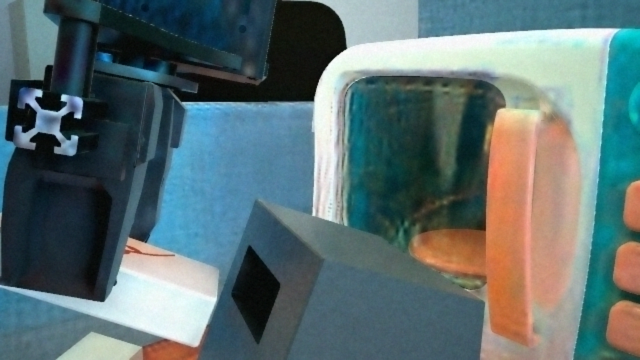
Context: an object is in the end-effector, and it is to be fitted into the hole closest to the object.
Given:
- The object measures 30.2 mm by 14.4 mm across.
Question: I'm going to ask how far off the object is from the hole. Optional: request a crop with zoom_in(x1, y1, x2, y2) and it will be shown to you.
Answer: zoom_in(70, 130, 300, 360)
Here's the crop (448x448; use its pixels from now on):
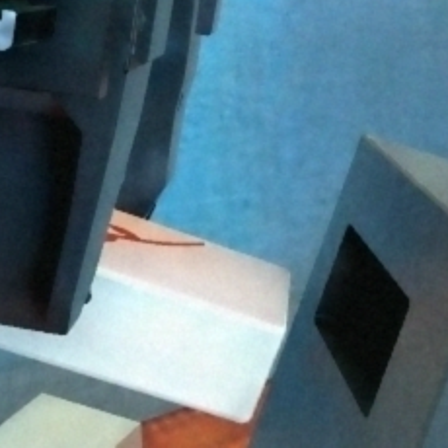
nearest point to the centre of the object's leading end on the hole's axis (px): x=312, y=301

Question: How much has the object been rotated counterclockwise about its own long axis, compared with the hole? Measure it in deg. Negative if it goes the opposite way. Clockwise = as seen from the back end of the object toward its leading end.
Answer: +1.1
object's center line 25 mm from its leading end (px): x=107, y=286

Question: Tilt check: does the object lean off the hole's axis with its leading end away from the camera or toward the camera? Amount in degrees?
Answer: toward, 11.9°

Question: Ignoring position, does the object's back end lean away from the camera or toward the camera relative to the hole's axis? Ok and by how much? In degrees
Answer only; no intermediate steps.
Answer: away, 11.9°
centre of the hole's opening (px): x=356, y=311
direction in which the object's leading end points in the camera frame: [0.91, 0.36, 0.20]

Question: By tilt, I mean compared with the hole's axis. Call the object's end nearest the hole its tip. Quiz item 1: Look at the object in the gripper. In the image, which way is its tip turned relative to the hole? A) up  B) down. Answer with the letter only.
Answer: B
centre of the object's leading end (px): x=272, y=340

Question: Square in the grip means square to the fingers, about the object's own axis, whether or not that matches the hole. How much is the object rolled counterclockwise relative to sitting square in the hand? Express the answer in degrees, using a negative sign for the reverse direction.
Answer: +1.3
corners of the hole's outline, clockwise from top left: x=348, y=221, x=411, y=301, x=366, y=421, x=312, y=319

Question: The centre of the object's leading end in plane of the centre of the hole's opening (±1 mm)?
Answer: no

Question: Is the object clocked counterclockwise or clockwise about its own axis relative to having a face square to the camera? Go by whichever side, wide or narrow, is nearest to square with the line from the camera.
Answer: clockwise
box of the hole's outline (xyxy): [312, 221, 411, 421]

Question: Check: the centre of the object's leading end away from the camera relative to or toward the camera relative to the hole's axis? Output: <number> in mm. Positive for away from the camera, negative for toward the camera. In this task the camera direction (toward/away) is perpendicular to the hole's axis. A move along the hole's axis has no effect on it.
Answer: +13.7

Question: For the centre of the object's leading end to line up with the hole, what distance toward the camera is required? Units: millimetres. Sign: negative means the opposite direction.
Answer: +13.7
